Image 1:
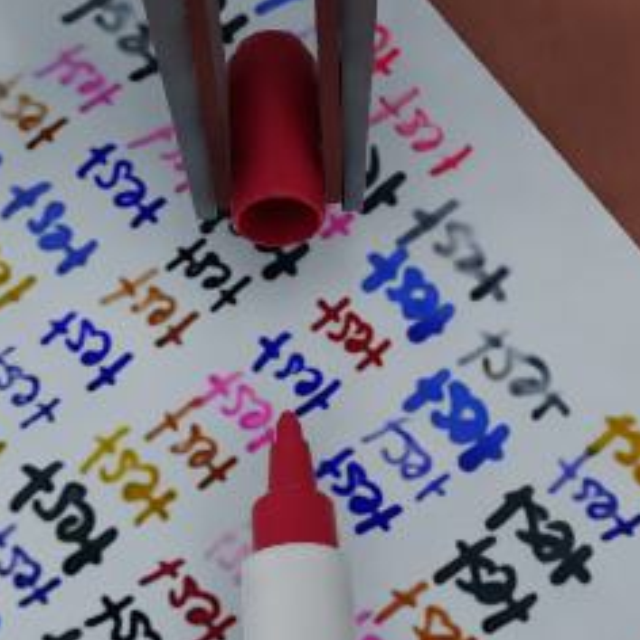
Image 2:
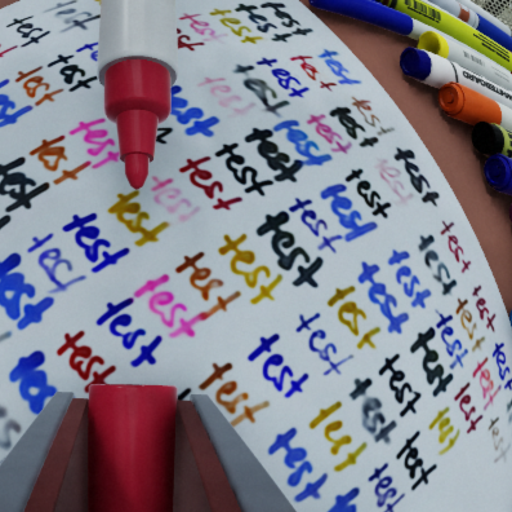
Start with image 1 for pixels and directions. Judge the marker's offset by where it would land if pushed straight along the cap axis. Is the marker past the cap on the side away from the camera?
No
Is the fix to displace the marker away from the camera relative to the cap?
Yes
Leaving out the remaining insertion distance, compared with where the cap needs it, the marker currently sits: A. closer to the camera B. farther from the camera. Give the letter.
A
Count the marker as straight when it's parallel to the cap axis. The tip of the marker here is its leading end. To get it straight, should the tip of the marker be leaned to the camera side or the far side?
Lean it 8.0° to the camera side.
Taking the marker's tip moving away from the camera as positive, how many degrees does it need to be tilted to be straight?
-8.0°
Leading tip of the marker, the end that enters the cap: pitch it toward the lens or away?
Toward the lens
